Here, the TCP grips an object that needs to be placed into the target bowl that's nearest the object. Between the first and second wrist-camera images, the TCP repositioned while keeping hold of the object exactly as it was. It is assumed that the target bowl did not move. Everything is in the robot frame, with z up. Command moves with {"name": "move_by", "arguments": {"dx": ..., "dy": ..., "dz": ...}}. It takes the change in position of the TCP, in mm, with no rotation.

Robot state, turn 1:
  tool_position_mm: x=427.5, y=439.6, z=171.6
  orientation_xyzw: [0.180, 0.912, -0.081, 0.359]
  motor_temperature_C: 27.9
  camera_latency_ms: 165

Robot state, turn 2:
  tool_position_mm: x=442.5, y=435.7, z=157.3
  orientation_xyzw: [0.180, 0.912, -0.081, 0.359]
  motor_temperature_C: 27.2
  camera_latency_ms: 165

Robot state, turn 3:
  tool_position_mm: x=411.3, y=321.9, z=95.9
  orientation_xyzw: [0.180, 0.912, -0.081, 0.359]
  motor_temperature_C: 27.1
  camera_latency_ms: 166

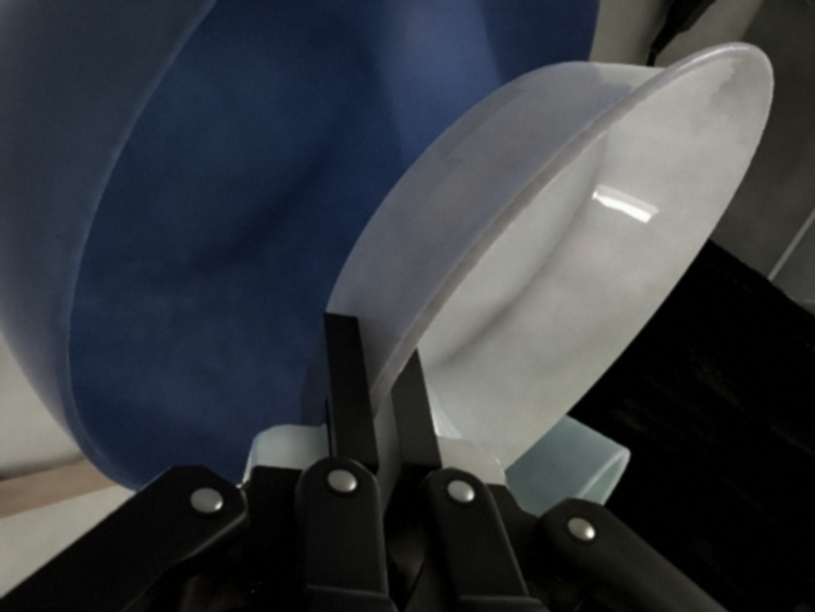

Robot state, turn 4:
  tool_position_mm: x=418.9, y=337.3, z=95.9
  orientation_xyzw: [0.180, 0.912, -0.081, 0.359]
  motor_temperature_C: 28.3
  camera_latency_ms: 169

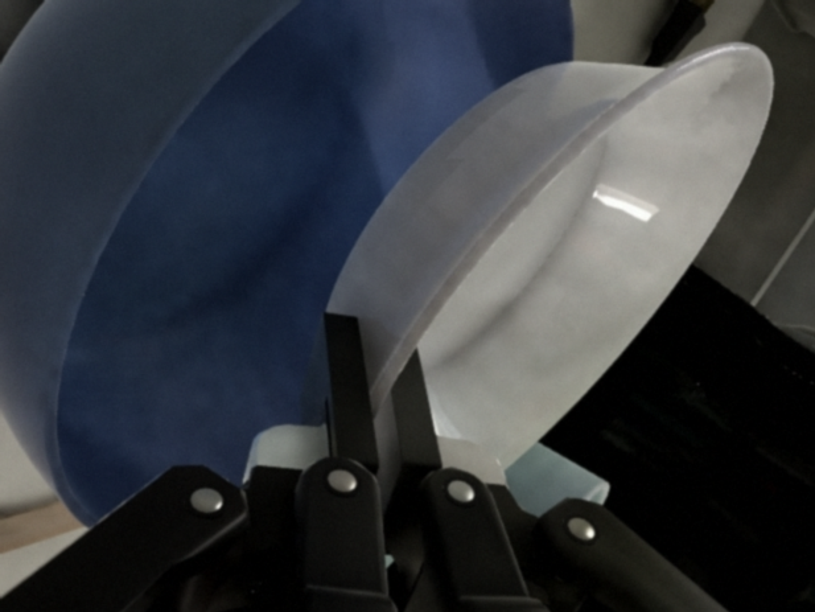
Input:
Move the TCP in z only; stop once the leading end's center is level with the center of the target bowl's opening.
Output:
{"name": "move_by", "arguments": {"dx": 0.0, "dy": 0.0, "dz": -17.9}}
